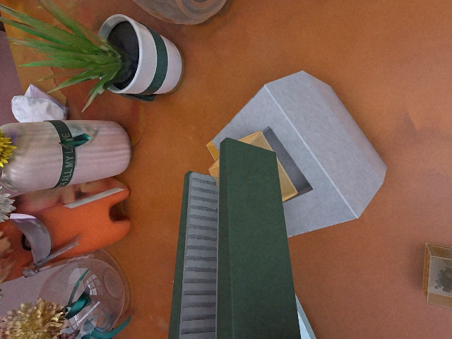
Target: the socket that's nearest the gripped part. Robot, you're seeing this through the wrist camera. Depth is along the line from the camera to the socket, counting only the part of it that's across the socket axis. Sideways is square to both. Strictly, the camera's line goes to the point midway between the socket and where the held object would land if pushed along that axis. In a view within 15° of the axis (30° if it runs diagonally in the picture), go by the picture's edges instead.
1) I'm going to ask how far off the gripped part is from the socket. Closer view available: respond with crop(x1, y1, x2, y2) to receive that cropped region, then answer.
crop(180, 80, 350, 250)
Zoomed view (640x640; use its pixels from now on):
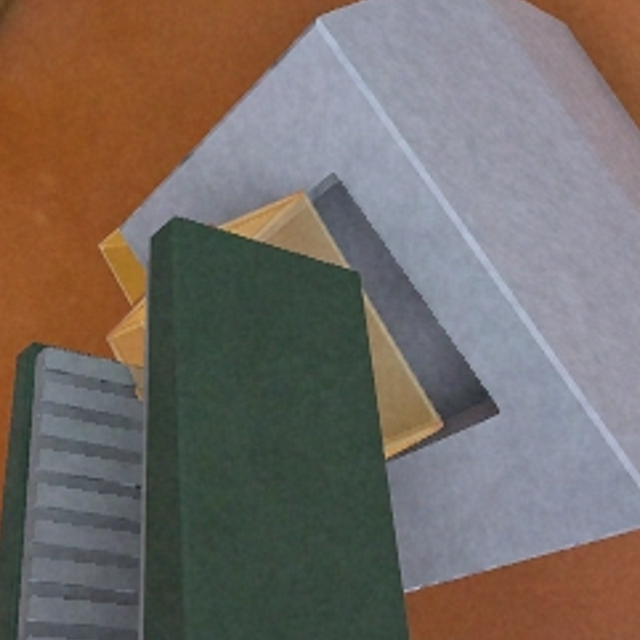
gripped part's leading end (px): (301, 356)
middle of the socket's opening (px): (333, 343)
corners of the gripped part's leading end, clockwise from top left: (185, 302), (305, 187), (447, 425), (298, 505)
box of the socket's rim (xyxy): [196, 170, 502, 486]
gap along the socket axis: 3.5 mm
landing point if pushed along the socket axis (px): (317, 345)

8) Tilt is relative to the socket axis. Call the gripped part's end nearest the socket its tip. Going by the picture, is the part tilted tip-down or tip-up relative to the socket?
tip-down

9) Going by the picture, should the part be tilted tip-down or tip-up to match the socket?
tip-up

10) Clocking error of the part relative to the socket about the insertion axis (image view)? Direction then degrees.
CCW 3 deg

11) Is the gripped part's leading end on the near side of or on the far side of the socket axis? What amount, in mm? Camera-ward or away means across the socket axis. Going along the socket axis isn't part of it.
2.5 mm to the far side

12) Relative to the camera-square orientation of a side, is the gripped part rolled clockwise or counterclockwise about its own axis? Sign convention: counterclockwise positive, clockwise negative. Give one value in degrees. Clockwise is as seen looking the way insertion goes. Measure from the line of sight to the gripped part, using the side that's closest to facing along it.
9
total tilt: 9 degrees
